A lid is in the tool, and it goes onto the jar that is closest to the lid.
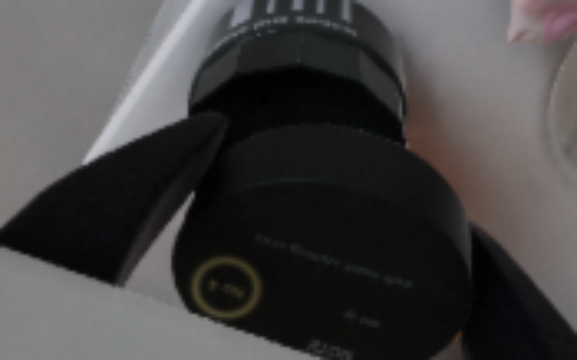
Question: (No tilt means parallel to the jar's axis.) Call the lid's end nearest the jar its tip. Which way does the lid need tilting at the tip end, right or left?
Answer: Left
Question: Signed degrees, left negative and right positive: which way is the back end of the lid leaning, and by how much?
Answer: -7°
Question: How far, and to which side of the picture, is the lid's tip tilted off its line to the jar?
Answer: 7° to the right
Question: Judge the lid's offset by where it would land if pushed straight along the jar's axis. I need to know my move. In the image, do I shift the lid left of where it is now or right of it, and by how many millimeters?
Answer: Left of it, 11 mm
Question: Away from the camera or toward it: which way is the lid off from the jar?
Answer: away
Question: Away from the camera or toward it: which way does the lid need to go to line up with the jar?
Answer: toward
